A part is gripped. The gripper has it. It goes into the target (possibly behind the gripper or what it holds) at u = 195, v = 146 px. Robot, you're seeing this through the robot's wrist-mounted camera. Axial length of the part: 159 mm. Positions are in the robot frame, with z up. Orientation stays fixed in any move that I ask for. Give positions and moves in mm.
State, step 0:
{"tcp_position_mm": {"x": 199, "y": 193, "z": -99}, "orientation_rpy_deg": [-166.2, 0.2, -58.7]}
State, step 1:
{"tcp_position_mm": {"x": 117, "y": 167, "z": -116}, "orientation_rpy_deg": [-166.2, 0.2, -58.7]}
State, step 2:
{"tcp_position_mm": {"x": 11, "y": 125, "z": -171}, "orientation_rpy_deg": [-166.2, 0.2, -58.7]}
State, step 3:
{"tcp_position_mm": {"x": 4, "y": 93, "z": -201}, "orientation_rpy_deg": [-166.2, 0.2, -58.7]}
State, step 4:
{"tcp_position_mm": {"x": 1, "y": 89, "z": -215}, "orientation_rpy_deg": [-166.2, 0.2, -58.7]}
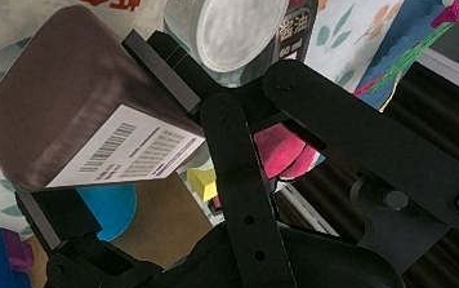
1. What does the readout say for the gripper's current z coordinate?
-215

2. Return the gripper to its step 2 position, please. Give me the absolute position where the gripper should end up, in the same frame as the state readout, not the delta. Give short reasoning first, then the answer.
Now at {"x": 1, "y": 89, "z": -215}
Move by {"x": 10, "y": 36, "z": 44}
x: 1 + 10 = 11
y: 89 + 36 = 125
z: -215 + 44 = -171
So: {"x": 11, "y": 125, "z": -171}

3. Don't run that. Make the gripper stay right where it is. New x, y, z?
{"x": 1, "y": 89, "z": -215}
